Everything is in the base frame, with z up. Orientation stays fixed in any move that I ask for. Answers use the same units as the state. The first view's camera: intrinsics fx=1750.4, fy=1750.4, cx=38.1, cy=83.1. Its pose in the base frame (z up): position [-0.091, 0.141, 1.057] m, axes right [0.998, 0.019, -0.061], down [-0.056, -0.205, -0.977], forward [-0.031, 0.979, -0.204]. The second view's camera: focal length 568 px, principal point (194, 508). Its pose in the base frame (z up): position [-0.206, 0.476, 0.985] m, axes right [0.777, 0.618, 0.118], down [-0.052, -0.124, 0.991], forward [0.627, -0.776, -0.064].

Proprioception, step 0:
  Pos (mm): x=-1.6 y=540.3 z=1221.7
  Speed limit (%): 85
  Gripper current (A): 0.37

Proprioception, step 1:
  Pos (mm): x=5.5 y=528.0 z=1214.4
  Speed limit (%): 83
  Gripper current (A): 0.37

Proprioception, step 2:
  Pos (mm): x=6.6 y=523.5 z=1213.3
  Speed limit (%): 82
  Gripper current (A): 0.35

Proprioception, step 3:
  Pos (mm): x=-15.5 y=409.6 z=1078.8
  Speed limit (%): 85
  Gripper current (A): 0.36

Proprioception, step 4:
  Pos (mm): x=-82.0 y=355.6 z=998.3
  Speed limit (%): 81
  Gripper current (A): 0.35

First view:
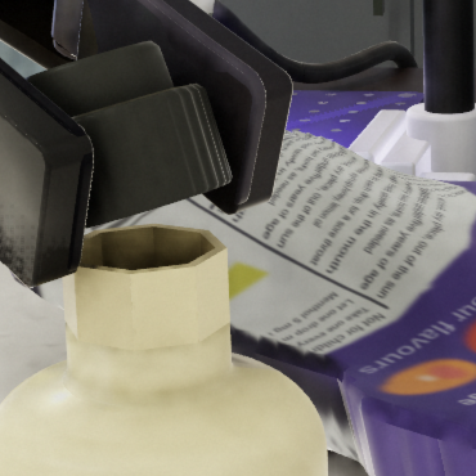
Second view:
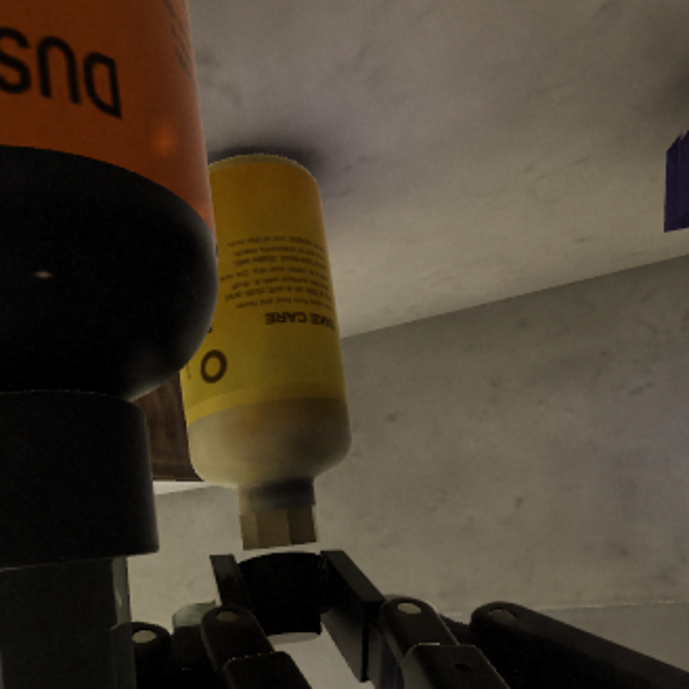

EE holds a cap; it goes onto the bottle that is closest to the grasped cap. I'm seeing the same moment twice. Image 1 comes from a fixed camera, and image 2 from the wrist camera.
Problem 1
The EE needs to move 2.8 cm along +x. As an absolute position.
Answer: x=-54.0 y=355.6 z=998.3
